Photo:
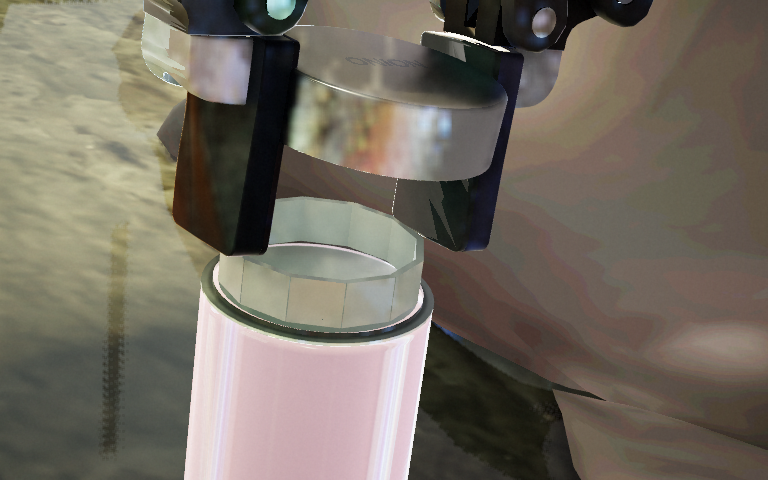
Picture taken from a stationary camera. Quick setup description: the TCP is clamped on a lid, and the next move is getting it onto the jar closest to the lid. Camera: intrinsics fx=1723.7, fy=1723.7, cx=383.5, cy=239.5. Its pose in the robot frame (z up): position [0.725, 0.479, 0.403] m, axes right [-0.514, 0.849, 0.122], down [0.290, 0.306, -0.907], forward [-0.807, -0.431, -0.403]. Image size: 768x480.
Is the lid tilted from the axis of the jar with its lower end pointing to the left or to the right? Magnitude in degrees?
left, 6°

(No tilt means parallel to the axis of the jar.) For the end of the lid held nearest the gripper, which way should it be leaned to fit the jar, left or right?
left

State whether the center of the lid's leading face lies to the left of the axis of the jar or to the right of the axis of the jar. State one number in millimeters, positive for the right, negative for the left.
5.4

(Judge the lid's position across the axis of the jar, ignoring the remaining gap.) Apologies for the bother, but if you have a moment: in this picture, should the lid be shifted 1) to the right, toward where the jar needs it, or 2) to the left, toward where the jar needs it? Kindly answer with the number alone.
2

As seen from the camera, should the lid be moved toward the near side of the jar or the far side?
far

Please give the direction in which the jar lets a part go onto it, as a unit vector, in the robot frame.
[0.00, 0.00, -1.00]

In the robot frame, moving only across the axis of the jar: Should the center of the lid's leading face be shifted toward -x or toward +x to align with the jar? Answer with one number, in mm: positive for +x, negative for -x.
-4.3

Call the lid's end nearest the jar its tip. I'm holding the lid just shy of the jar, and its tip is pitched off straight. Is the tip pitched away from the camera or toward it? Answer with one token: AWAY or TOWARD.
TOWARD

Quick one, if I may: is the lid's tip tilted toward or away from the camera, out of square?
Toward

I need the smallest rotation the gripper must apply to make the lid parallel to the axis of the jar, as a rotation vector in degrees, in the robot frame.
[3, 6, 0]

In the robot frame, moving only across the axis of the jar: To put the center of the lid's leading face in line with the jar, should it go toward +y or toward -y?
-y

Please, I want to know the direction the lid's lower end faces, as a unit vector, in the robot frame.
[0.10, -0.06, -0.99]

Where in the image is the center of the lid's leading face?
[368, 134]

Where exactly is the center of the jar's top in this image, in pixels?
[324, 237]

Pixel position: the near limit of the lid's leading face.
[365, 173]

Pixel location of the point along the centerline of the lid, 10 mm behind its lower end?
[381, 79]

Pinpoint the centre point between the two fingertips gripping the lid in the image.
[329, 246]

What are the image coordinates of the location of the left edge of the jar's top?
[222, 224]

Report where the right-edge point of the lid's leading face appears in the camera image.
[490, 161]

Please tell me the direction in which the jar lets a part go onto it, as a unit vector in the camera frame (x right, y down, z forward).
[-0.12, 0.91, 0.40]

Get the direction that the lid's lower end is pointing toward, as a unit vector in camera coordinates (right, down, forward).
[-0.22, 0.91, 0.34]

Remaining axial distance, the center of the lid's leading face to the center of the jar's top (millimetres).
24.0 mm

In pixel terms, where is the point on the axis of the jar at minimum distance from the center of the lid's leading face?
[339, 114]

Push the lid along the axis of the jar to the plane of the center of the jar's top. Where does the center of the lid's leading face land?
[352, 259]

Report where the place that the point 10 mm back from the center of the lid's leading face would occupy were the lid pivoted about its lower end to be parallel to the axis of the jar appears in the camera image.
[375, 79]
